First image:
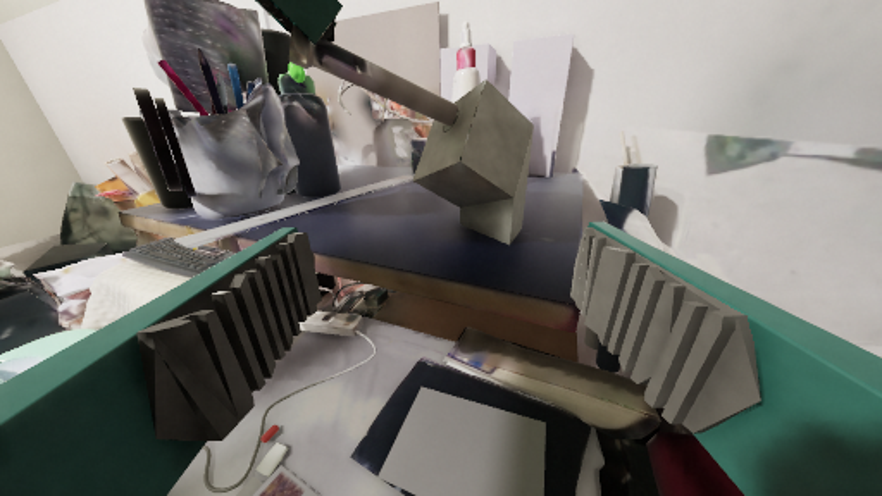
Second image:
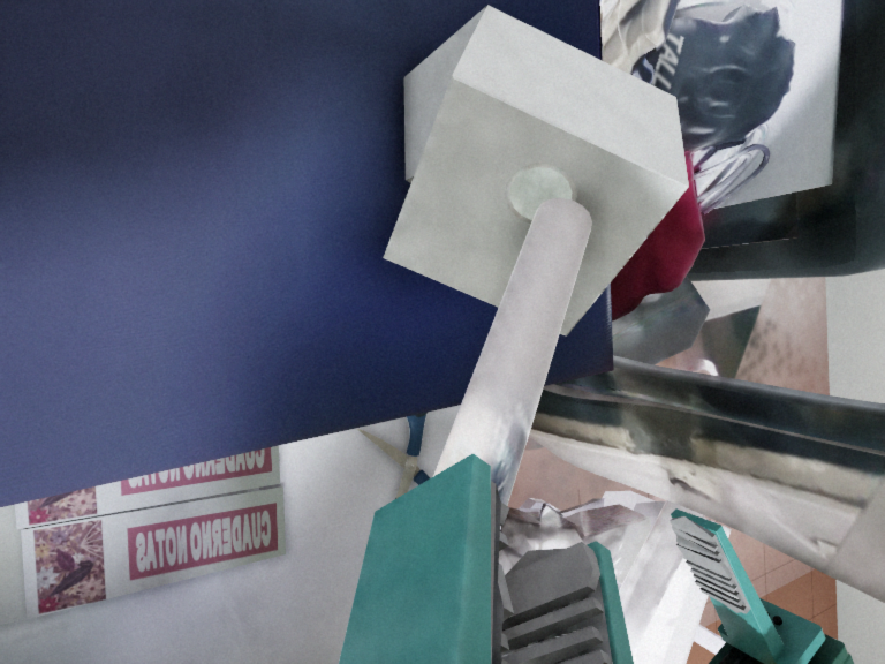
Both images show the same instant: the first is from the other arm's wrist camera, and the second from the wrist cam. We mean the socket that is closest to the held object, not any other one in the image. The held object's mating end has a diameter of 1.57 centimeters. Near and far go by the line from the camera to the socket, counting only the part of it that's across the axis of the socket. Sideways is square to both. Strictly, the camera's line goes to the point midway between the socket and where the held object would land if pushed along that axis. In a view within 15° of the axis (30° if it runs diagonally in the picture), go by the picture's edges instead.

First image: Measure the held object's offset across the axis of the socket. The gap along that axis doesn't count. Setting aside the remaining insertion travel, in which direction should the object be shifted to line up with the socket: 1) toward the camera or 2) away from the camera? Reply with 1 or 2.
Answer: 2
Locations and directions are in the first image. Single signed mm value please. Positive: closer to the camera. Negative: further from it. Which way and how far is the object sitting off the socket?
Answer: 7.6
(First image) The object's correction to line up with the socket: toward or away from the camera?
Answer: Away
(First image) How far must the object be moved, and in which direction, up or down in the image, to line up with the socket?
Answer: 3.8 mm down
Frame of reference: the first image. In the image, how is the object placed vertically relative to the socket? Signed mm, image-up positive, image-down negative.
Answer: +3.8 mm
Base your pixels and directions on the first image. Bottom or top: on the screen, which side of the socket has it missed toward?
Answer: top
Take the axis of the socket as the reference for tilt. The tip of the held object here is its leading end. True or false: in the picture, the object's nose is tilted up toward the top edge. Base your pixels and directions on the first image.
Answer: True
